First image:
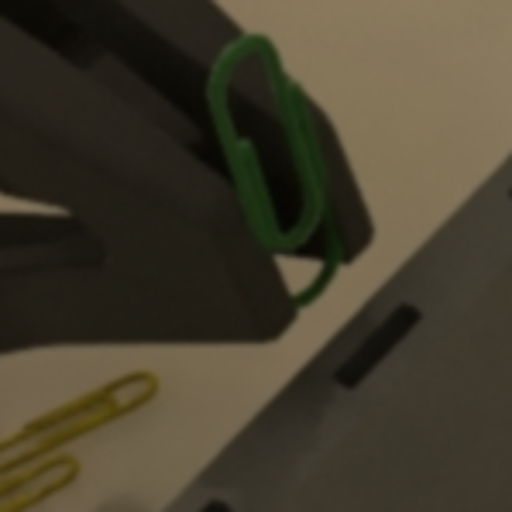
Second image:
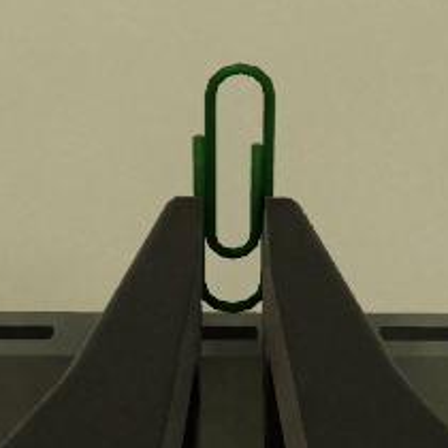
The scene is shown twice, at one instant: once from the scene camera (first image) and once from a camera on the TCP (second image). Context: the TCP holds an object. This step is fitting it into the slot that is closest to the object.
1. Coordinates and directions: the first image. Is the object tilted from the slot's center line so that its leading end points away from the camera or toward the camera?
Toward
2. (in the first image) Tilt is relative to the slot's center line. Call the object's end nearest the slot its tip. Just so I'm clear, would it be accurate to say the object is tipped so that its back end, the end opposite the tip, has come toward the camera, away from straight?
No
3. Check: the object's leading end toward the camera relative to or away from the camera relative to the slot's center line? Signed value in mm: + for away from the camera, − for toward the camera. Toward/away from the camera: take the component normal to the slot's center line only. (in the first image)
2.1
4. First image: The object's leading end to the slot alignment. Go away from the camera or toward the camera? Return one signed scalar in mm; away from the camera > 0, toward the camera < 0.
-2.1
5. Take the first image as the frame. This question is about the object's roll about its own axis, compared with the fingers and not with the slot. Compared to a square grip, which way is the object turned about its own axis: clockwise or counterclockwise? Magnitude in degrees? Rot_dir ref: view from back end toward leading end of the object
1 degree counterclockwise
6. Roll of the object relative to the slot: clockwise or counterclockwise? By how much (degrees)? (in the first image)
1 degree counterclockwise
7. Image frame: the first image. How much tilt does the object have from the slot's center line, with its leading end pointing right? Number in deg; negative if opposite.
1
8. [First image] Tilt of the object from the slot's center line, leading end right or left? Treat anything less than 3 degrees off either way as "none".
none
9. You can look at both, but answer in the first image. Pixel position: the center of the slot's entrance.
(377, 345)
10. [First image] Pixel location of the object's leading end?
(317, 294)
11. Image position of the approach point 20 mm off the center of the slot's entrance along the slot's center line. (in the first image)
(339, 188)
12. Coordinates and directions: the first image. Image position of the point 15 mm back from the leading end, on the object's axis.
(279, 171)
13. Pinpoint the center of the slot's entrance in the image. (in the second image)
(216, 333)
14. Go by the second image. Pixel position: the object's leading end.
(232, 312)
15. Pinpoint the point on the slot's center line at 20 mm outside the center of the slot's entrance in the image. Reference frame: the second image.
(216, 172)
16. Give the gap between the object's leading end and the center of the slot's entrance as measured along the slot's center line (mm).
5.7
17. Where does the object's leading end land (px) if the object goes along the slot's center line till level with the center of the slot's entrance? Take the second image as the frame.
(232, 357)
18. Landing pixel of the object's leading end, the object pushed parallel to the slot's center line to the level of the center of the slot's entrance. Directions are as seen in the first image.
(328, 336)
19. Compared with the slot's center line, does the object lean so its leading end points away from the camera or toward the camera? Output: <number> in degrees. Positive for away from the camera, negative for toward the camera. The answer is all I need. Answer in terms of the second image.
2
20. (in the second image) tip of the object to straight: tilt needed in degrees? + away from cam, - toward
-2°
